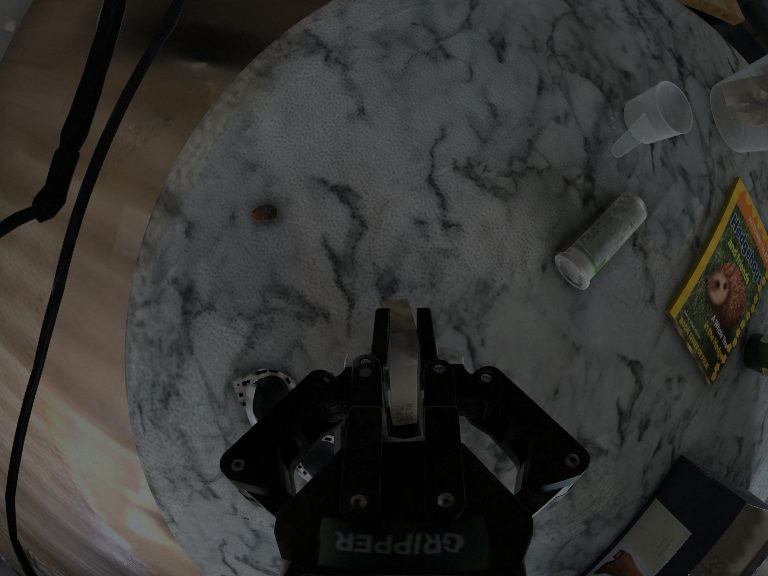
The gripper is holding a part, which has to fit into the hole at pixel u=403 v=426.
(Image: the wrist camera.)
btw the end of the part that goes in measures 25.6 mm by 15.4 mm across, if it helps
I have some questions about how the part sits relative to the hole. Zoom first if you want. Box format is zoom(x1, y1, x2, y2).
zoom(280, 300, 480, 500)
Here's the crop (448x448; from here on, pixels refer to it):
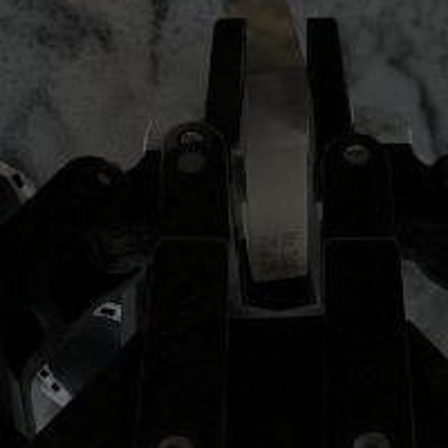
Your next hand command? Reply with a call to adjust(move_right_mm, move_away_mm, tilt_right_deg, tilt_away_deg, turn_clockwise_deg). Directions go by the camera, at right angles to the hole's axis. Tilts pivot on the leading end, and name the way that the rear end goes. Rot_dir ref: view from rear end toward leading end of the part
adjust(-0.3, -10.7, 0, -1, 2)
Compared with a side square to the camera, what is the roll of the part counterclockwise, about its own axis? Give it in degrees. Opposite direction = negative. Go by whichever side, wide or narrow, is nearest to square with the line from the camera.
4
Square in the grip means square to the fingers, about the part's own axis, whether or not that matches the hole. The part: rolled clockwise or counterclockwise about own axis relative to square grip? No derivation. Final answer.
Counterclockwise
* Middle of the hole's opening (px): (276, 282)
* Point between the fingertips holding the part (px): (275, 50)
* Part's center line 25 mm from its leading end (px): (268, 187)
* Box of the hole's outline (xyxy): [241, 240, 312, 327]
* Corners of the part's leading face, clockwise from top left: (241, 213), (292, 205), (307, 276), (252, 284)
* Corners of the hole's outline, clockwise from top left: (241, 247), (299, 240), (312, 319), (250, 327)
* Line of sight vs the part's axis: 36°
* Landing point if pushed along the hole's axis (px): (274, 251)
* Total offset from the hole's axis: 11 mm
